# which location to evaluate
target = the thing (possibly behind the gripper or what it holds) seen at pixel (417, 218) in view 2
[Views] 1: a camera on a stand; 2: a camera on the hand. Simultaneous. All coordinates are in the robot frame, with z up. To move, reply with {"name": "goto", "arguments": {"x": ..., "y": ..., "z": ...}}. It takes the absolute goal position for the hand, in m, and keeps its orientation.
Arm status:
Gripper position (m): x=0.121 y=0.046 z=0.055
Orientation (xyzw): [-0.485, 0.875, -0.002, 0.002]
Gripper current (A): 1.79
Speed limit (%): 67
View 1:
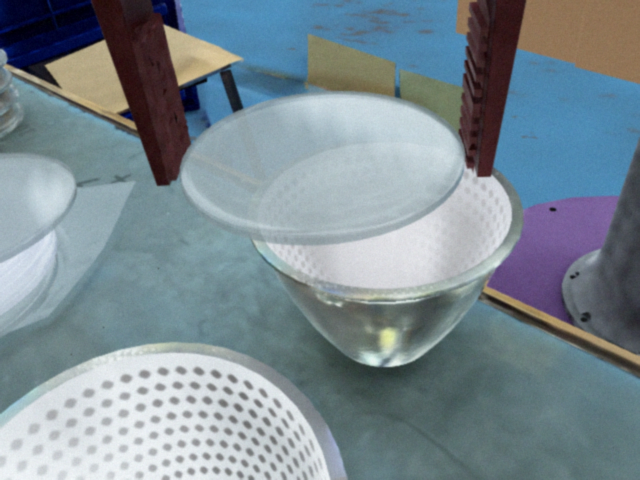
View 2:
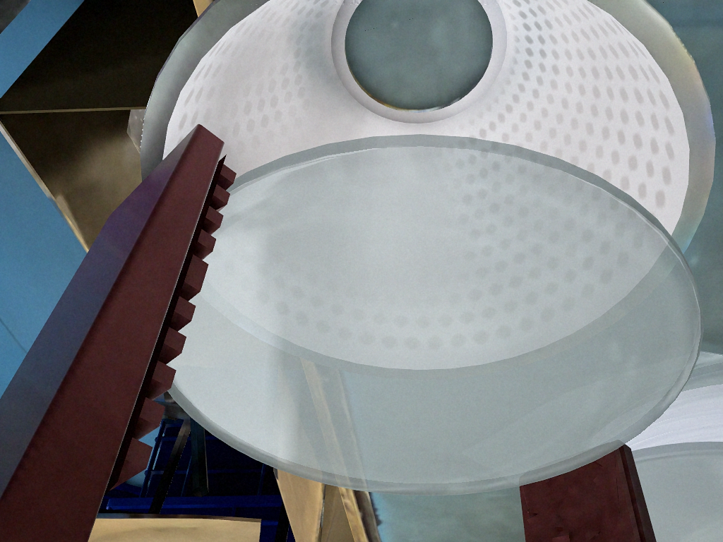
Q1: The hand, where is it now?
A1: x=0.121 y=0.046 z=0.055
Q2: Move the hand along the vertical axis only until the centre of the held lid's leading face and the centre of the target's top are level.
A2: {"name": "goto", "arguments": {"x": 0.121, "y": 0.046, "z": 0.050}}
